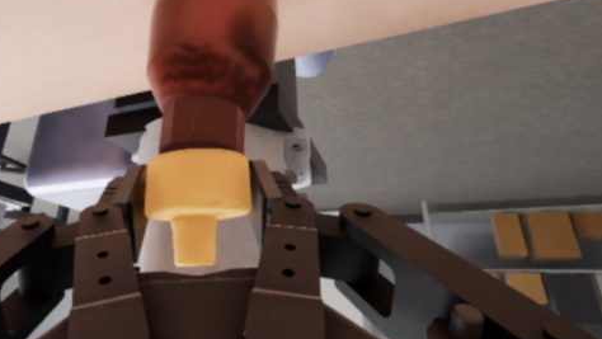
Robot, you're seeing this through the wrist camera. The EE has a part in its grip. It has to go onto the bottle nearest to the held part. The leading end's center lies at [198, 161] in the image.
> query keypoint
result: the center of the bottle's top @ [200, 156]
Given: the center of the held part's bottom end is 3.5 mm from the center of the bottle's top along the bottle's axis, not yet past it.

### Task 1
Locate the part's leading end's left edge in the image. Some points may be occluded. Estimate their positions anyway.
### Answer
[148, 163]
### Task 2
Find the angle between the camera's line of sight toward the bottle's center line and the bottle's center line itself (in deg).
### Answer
70
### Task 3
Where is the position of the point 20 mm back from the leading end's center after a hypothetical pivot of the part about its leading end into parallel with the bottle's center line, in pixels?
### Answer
[194, 211]
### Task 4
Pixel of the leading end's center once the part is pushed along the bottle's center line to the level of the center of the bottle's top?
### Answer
[198, 153]
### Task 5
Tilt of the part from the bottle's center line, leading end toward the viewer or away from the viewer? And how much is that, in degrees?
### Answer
5 degrees toward
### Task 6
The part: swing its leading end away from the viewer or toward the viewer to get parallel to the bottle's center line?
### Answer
away
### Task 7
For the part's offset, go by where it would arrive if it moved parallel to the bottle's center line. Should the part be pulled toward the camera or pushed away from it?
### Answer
pushed
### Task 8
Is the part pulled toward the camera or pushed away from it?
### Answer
pulled
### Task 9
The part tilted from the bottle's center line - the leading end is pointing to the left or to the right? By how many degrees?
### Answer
6 degrees left
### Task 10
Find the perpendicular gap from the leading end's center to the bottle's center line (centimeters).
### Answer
0.35
